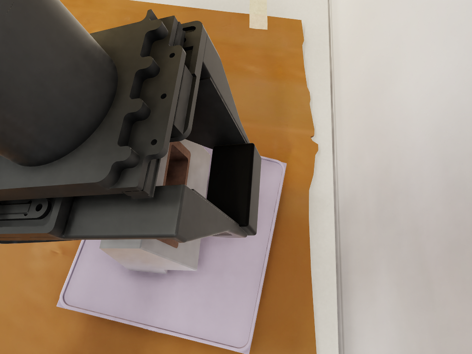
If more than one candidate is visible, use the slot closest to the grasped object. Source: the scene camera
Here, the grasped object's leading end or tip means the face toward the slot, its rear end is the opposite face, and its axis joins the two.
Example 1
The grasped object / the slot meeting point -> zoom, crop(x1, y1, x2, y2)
crop(110, 110, 290, 290)
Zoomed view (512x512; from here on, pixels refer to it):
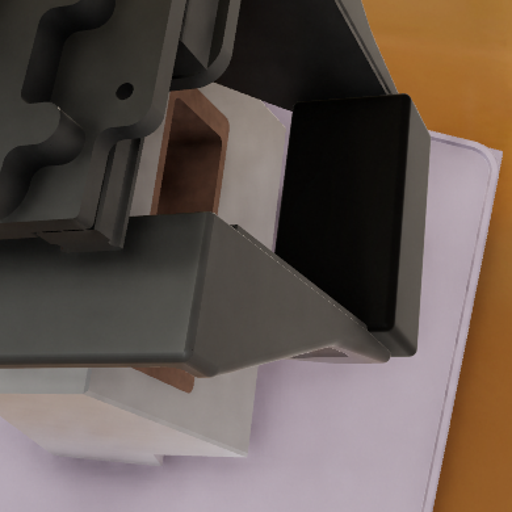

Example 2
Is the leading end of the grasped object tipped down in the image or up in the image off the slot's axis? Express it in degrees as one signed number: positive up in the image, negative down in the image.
1

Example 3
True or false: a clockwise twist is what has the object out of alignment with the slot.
True

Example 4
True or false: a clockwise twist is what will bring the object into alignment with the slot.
False

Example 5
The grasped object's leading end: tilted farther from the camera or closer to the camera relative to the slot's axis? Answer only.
Closer

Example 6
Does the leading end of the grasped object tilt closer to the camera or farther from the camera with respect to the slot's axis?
Closer

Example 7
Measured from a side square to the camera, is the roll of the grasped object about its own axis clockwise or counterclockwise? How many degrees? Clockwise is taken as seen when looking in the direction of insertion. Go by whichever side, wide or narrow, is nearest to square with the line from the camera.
Clockwise, 23 deg

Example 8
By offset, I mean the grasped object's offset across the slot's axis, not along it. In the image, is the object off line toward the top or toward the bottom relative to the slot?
Toward the bottom

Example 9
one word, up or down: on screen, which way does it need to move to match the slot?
up

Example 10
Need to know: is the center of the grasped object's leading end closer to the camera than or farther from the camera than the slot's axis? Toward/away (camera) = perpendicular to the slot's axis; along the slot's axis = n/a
Farther

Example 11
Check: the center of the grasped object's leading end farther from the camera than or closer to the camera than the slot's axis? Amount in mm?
Farther, 6 mm

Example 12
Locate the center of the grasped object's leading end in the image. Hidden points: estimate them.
(294, 227)

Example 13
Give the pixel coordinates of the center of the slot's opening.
(183, 230)

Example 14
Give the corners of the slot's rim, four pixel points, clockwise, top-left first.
(175, 94), (222, 139), (190, 366), (136, 338)

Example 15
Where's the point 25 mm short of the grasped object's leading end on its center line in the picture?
(410, 223)

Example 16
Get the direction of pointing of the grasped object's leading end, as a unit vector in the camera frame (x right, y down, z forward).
[-0.95, 0.05, 0.31]

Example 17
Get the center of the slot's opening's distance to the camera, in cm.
22.8 cm

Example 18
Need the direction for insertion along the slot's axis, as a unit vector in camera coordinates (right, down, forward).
[-0.94, 0.06, 0.34]

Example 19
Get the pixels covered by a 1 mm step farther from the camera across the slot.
2.4

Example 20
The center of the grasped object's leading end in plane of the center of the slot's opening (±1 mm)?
No

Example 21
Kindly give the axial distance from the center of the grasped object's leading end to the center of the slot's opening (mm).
23 mm

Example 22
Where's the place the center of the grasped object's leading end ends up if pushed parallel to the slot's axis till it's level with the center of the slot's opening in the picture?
(197, 232)
